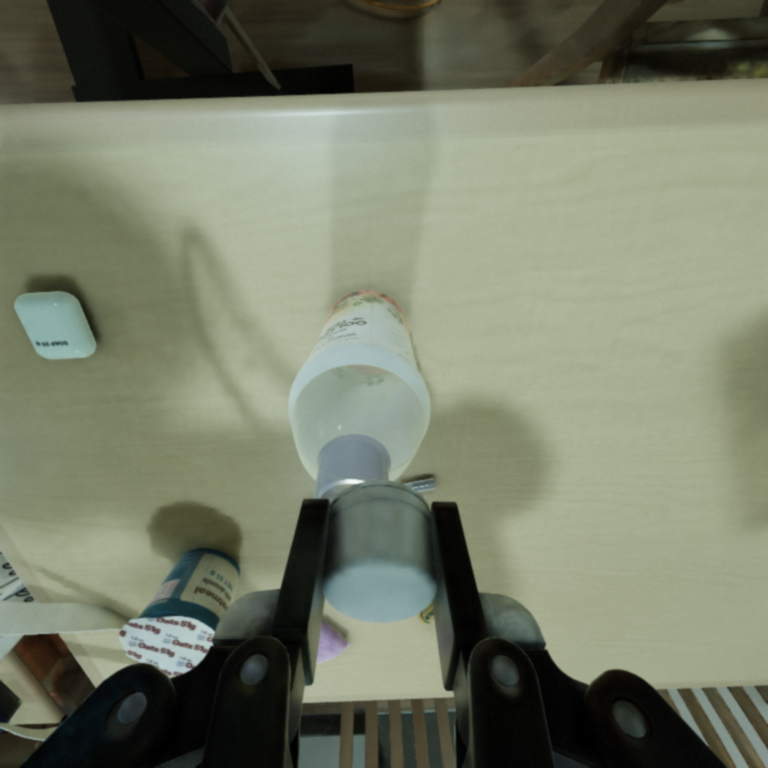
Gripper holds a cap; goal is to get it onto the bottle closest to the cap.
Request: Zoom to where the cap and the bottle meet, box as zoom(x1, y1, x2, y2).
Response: zoom(290, 430, 490, 630)
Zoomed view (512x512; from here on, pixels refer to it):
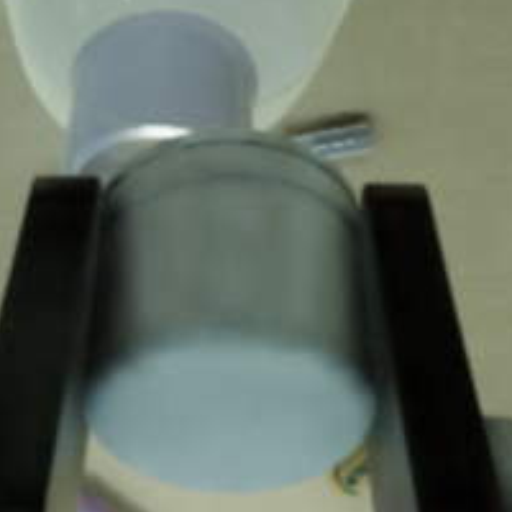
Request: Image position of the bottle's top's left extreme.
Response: (56, 202)
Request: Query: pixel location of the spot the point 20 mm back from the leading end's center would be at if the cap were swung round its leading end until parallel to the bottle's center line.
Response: (227, 368)
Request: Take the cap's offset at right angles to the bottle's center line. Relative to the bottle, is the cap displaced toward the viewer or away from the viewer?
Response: Toward the viewer
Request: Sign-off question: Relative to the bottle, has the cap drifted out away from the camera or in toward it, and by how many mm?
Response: In toward the camera, 1.9 mm
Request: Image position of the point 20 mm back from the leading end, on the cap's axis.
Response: (224, 382)
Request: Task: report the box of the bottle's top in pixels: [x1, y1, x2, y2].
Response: [58, 126, 257, 276]
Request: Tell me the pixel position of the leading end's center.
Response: (226, 217)
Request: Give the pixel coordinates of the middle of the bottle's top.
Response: (157, 205)
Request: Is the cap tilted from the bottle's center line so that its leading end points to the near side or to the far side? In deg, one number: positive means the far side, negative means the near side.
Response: -6
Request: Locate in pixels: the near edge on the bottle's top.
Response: (159, 125)
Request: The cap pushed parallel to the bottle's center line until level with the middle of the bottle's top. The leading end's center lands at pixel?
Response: (226, 195)
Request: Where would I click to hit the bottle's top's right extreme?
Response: (258, 208)
